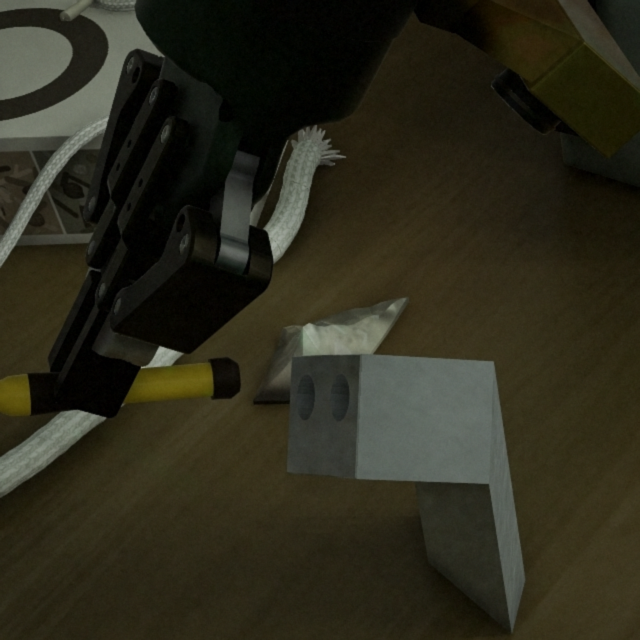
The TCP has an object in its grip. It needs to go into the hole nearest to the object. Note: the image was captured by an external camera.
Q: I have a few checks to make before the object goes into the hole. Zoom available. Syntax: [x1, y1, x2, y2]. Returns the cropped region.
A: [100, 200, 390, 490]
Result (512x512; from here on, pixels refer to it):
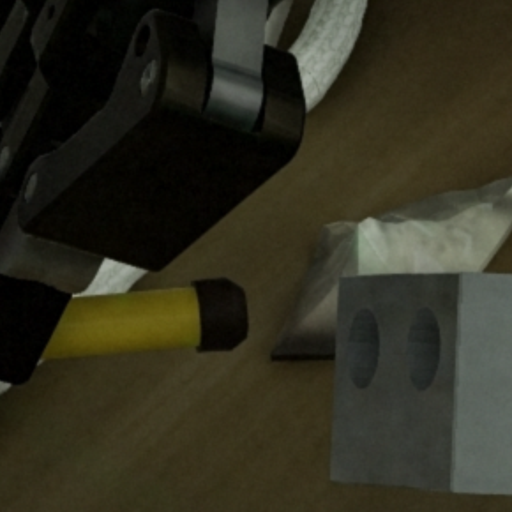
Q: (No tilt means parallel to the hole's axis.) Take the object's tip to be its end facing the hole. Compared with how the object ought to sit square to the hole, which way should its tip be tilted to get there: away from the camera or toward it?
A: Away from the camera
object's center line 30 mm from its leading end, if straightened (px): (91, 304)
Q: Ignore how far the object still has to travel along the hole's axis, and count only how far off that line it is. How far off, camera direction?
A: 4.2 mm too far from the camera.
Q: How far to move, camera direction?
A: 4.2 mm toward the camera.
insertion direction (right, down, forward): [0.92, 0.06, 0.40]
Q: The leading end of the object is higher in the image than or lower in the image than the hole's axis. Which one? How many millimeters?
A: higher, 5.6 mm
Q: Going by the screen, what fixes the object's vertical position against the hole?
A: Bring it lower
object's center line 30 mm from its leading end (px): (83, 325)
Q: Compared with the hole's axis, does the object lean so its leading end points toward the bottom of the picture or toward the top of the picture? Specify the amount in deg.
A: up, 7.7°
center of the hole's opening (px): (363, 348)
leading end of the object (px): (243, 312)
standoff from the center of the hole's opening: 22.8 mm
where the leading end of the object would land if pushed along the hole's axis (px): (356, 318)
